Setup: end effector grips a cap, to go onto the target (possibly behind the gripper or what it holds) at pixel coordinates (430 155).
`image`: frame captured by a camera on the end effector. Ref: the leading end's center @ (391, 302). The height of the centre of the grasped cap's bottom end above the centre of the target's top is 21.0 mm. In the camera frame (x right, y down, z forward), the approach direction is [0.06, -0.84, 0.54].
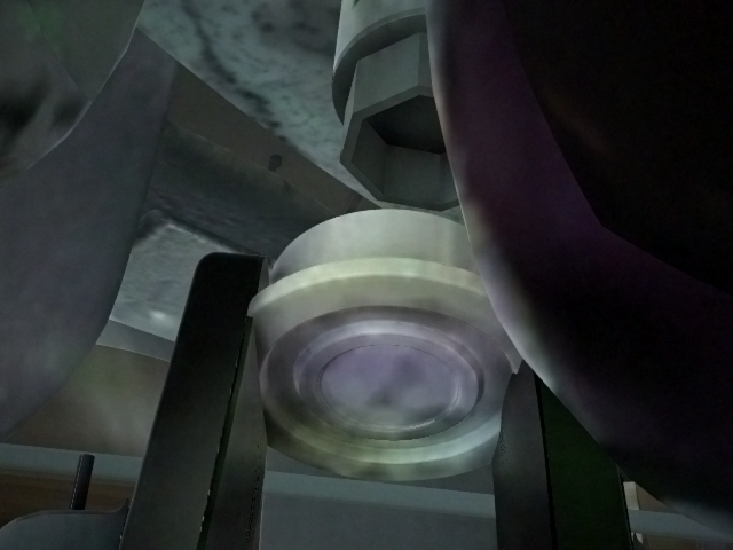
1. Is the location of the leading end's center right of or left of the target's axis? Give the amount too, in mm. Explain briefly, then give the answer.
Leading end at (391, 302), target at (430, 155)
Gap along the axis ≈ 21.0 mm
Pushed straight on, it lands at (398, 163)
Its miss has a component of 31.2 px left
Scale that way ≈ 7.77 px/mm
Offset = 31.2 / 7.77 = 4.0 mm
Answer: Left, 4.0 mm

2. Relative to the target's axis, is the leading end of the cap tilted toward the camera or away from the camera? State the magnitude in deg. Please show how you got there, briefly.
If it were straight, the cap would be seen about 60° from end-on
It's seen about 47° from end-on
Its rear end leans 60 - 47 = 13° toward the camera, so its leading end points away from the camera
Answer: Away, 13°

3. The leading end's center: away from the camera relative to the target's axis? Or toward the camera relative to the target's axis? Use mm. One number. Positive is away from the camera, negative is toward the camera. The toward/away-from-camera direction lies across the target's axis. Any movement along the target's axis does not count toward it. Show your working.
Leading end at (391, 302), target at (430, 155)
Gap along the axis ≈ 21.0 mm
Pushed straight on, it lands at (398, 163)
Its miss has a component of 9.0 px away from the camera
Scale that way ≈ 5.2 px/mm
Offset = 9.0 / 5.2 = 1.7 mm
Answer: 1.7
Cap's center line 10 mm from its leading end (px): (388, 371)
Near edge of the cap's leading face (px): (392, 204)
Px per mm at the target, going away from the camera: 5.3
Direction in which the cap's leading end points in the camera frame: [0.05, -0.70, 0.71]
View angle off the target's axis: 48°
